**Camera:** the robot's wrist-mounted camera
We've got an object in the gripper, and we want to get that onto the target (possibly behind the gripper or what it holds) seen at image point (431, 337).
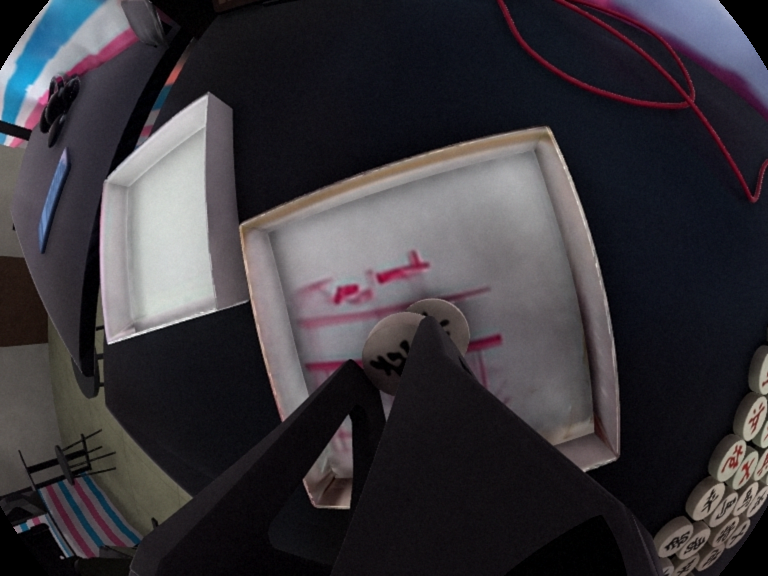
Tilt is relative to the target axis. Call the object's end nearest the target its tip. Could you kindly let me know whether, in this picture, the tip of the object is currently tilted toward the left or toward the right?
The tip is tilted toward the left.
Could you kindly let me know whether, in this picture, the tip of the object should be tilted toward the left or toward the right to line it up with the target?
The tip should be tilted toward the right.
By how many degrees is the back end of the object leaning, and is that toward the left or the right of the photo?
3.2°, toward the right.
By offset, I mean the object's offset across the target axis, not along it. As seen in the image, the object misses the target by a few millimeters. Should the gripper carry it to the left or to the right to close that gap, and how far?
To the right, 7.3 mm
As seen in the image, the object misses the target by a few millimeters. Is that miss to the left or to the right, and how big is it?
To the left, 7.3 mm
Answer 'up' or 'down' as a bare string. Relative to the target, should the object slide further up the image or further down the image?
up
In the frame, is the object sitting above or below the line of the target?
Below
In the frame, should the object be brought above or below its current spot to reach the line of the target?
Above
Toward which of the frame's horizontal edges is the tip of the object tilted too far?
Toward the top edge
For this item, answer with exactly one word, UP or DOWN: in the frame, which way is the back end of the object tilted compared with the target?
DOWN
